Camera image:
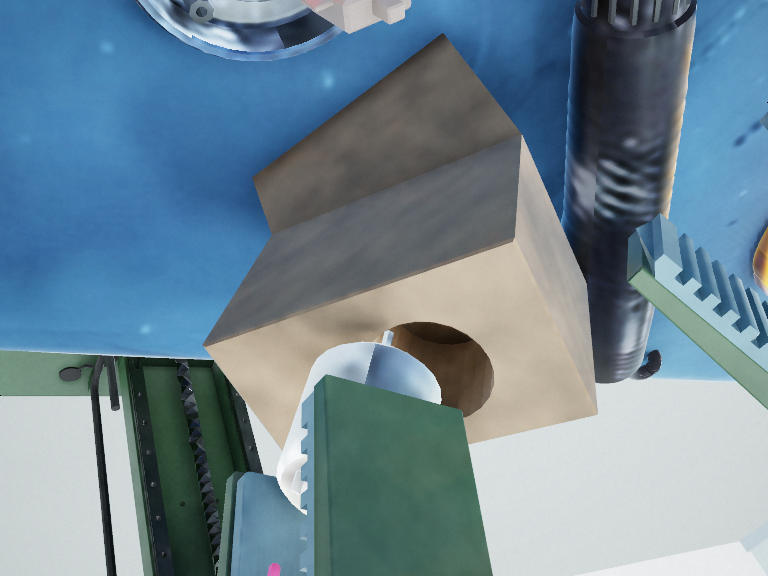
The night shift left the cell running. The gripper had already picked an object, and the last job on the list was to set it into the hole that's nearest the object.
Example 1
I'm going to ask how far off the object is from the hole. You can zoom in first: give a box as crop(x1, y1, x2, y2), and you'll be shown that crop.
crop(90, 150, 500, 560)
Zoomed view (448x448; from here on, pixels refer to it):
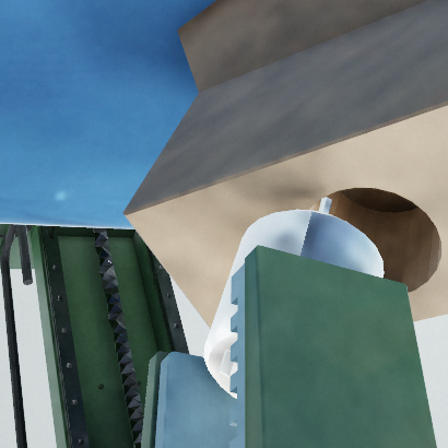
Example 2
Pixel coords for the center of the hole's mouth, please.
(369, 245)
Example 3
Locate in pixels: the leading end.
(326, 200)
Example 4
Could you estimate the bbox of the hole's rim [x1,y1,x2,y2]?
[299, 187, 441, 298]
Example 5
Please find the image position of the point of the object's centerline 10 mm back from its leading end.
(316, 243)
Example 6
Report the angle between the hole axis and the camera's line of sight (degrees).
41°
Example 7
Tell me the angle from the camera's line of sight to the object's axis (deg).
47°
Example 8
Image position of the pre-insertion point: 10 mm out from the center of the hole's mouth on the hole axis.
(362, 282)
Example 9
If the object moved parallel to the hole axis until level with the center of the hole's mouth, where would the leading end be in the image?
(328, 193)
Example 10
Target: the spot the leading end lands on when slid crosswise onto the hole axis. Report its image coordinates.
(368, 253)
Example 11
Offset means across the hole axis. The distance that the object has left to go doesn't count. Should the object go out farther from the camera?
Yes
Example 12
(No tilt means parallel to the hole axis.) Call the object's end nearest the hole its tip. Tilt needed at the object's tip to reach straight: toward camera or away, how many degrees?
Away, 8°
